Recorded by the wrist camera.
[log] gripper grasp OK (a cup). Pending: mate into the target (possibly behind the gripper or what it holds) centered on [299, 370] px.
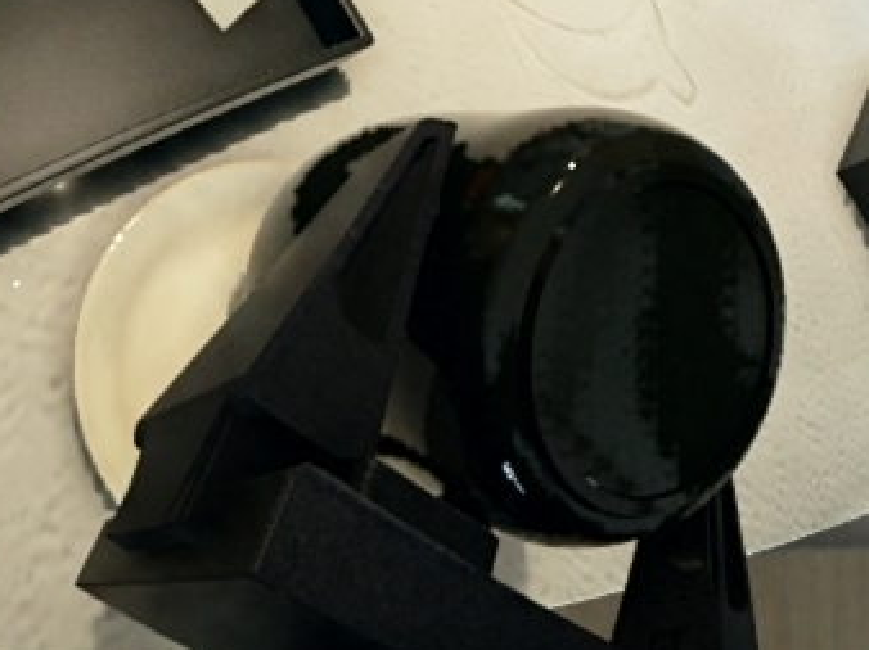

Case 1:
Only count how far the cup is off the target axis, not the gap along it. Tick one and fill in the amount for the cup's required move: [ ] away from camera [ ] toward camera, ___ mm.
Toward camera, 29.5 mm
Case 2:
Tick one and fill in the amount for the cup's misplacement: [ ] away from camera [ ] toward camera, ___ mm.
Away from camera, 29.5 mm
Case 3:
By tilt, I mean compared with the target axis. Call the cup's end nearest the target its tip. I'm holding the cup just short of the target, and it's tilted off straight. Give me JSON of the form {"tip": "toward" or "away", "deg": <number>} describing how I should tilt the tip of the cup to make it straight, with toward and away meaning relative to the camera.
{"tip": "toward", "deg": 8}
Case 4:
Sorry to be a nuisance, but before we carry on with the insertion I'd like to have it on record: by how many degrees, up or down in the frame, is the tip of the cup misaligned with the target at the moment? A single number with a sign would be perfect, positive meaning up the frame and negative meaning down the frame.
+16°
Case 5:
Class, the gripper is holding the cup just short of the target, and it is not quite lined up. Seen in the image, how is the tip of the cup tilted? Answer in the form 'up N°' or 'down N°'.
up 16°
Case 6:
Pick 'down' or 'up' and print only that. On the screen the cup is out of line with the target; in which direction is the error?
up
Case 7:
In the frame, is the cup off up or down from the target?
up
